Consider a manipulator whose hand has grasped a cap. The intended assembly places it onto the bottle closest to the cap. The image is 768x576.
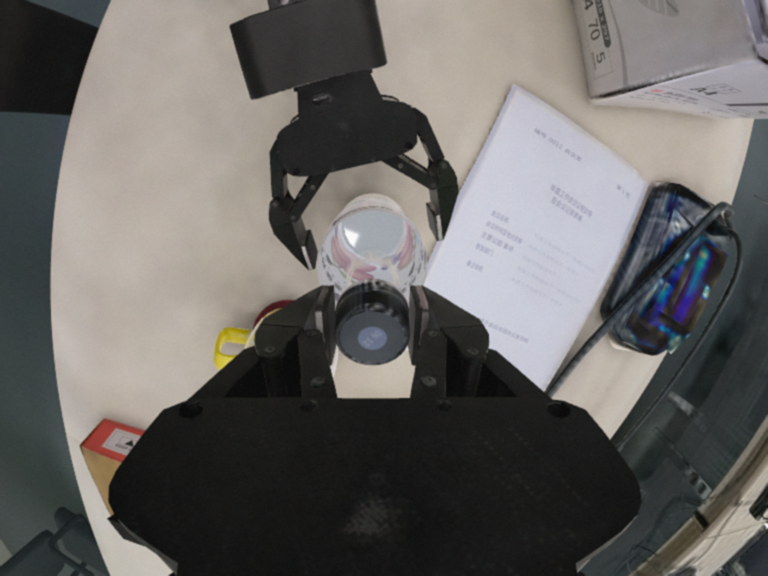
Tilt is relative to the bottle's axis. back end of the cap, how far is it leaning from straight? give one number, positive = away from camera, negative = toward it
+11°
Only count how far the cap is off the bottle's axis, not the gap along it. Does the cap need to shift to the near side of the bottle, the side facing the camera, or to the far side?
near
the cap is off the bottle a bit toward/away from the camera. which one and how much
away, 5.1 mm
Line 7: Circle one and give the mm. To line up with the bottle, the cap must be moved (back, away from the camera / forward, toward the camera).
Forward, toward the camera, 5.1 mm
